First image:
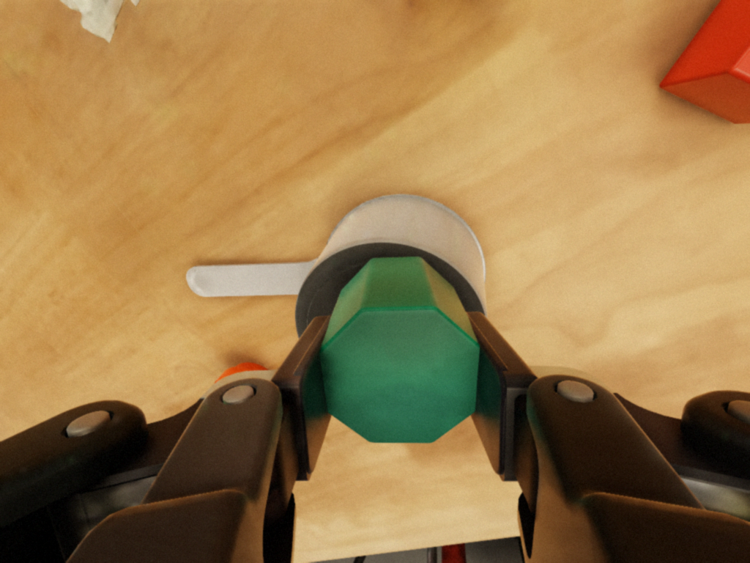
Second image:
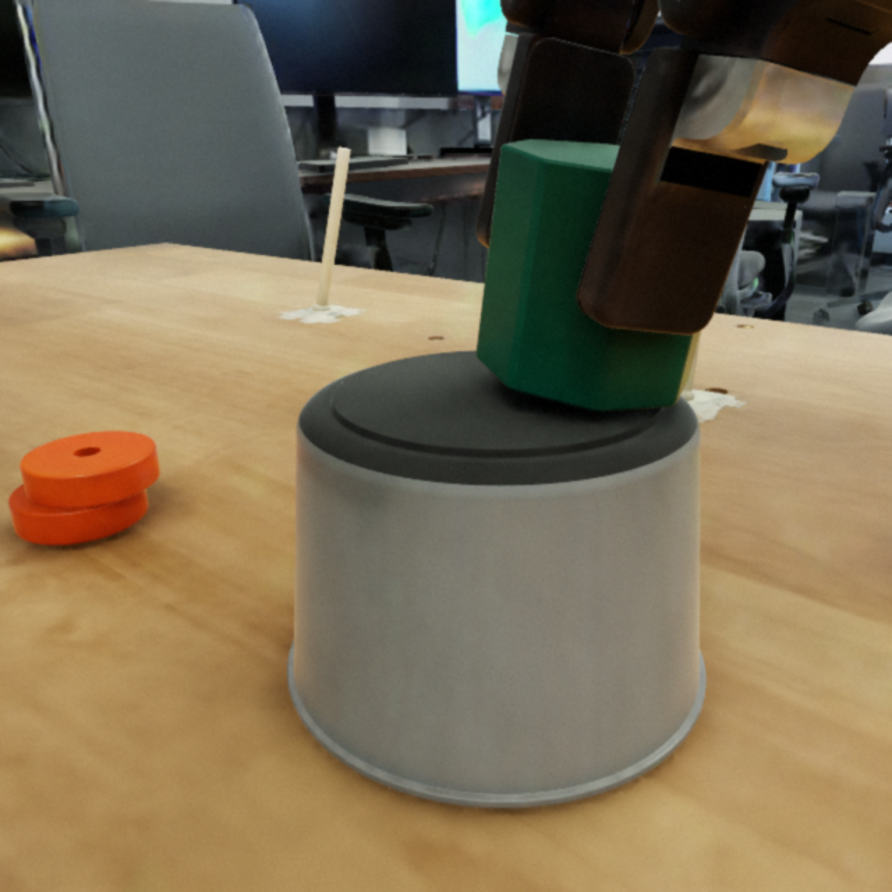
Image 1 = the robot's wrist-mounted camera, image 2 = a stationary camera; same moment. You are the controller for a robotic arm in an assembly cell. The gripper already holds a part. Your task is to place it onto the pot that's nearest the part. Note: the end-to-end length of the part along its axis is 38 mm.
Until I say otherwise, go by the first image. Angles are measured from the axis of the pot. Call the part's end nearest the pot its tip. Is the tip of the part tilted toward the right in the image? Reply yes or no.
no

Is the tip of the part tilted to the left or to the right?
The tip is tilted to the left.

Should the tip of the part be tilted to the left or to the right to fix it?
The tip should be tilted to the right.

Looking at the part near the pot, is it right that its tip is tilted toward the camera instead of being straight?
No

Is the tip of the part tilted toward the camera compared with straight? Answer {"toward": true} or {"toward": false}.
{"toward": false}

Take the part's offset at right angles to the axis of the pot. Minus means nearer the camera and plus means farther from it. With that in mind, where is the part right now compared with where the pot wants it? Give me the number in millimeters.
-16.0 mm

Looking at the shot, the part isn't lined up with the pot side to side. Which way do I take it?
Left

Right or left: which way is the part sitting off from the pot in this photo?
right

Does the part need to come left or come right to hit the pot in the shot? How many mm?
Left, 1.6 mm
